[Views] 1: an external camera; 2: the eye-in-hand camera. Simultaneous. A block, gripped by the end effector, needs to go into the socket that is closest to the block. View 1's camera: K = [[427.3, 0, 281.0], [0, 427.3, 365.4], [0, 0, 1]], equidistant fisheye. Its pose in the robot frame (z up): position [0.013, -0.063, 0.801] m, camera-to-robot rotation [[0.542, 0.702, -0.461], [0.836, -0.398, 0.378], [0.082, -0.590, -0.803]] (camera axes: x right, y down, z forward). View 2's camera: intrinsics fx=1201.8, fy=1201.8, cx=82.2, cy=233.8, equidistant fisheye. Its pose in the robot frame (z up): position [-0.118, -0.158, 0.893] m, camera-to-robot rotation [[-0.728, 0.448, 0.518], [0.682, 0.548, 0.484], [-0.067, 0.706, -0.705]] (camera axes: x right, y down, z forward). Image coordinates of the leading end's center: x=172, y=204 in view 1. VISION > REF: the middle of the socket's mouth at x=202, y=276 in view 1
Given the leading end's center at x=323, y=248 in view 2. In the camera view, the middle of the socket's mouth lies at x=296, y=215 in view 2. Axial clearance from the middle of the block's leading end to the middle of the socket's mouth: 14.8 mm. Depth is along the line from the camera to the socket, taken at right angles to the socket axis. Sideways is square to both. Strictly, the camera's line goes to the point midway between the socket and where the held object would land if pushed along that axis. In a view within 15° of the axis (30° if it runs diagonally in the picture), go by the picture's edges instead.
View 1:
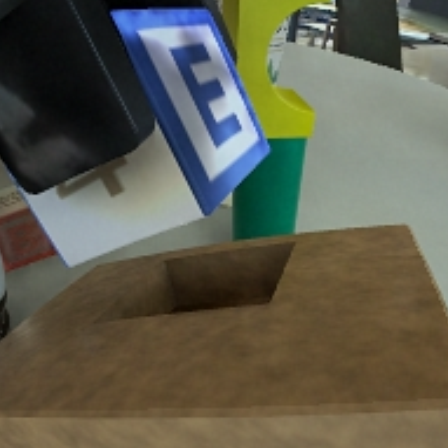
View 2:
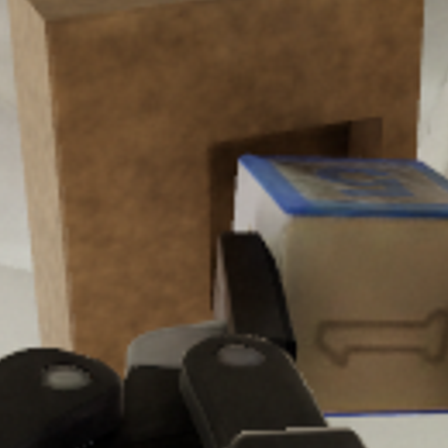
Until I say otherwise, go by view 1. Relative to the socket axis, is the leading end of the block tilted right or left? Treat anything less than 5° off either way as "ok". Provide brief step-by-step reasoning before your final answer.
Leading end at x=172, y=204
10 mm back along its center line: x=146, y=153
If it were straight, that would be at x=158, y=148
The difference has a component of 13.7 px left
At about 6.01 px/mm, that's 13.7 / 6.01 = 2.3 mm
Its back end leans asin(2.3 / 10) = 13° that way, so its leading end points right
So: Right
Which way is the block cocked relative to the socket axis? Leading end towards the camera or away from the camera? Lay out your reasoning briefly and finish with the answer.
If it were straight, the block would be seen about 83° from end-on
It's seen about 79° from end-on
Its back end leans 83 - 79 = 4° towards the camera, so its leading end points away from the camera
So: Away
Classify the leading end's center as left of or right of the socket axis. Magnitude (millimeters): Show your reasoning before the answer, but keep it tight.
Leading end at x=172, y=204, socket at x=202, y=276
Gap along the axis ≈ 14.8 mm
Pushed straight in, it lands at x=191, y=281
Its miss has a component of 12.0 px left
Scale that way ≈ 5.43 px/mm
Offset = 12.0 / 5.43 = 2.2 mm
So: Left, 2.2 mm
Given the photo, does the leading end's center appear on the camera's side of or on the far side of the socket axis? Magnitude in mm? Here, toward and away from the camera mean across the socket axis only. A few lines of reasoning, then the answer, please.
View 1: leading end at x=172, y=204, socket at x=202, y=276
View 2: leading end at x=323, y=248, socket at x=296, y=215
Let g be the gap along the axis, d the offset away from view 1's camera, and s the offset to the right in view 1
s ≈ -2.2 mm
In view 1 it looks 13.7 mm out along the axis: 0.95 g + 0.3 d = 13.7
In view 2 it looks -0.6 mm across the axis (right is positive): 0.97 d - 0.26 s = -0.6
Solving: g = 14.8 mm, d = -1.2 mm
So: Camera's side, 1.2 mm
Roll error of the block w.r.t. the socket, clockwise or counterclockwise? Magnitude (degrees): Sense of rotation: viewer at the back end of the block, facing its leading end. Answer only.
Clockwise, 8°
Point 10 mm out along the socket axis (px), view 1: x=190, y=225
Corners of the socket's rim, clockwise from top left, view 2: x=207, y=144, x=383, y=115, x=374, y=278, x=210, y=312
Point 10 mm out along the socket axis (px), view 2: x=321, y=241
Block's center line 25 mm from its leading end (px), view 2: x=372, y=304
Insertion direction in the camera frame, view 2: [-0.26, -0.44, 0.86]
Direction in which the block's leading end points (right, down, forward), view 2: [-0.09, -0.30, 0.95]
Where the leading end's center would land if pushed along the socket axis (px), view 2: x=285, y=209
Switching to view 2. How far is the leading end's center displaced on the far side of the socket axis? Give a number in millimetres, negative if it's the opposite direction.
-2.4
